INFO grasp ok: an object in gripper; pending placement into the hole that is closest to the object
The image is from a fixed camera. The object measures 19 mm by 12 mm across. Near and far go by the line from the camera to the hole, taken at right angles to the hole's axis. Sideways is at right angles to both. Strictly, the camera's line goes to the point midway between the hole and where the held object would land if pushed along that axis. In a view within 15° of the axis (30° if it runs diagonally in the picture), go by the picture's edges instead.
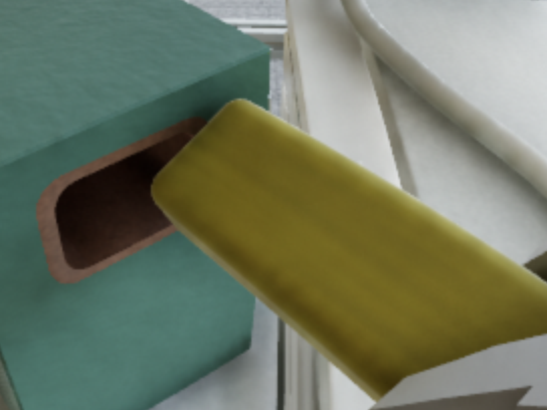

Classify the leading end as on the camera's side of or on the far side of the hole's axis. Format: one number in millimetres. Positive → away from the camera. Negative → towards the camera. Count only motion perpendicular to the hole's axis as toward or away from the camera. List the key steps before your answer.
Leading end at (203, 158), hole at (132, 202)
Gap along the axis ≈ 2.0 mm
Pushed straight in, it lands at (194, 152)
Its miss has a component of 13.3 px away from the camera
Scale that way ≈ 4.66 px/mm
Offset = 13.3 / 4.66 = 2.9 mm
Final answer: 2.9
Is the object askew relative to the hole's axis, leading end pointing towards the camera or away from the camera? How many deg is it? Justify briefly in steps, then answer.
Leading end at (203, 158)
30 mm back along its center line: (363, 273)
If it were straight, that would be at (359, 289)
The difference has a component of 6.8 px towards the camera
At about 3.34 px/mm, that's 6.8 / 3.34 = 2.0 mm
Its back end leans asin(2.0 / 30) = 4° that way, so its leading end points away from the camera
Final answer: Away, 4°
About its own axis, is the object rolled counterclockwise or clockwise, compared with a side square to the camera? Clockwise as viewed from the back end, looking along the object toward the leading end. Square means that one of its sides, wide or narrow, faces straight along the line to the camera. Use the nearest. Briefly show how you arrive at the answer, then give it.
Across its leading end, its midline runs from (157, 205) to (246, 113)
Square to the camera, that would run from (166, 212) to (239, 104)
So it's rolled about 15° clockwise
Final answer: Clockwise
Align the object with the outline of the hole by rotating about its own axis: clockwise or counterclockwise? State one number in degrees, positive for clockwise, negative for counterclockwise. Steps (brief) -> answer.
Across its leading end, its midline runs from (157, 205) to (246, 113)
Matched to the hole, that would run from (149, 185) to (252, 134)
So it's rolled about 25° counterclockwise
Final answer: 25
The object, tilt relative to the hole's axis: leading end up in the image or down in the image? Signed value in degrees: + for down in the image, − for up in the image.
3
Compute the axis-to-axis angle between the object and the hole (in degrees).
5°
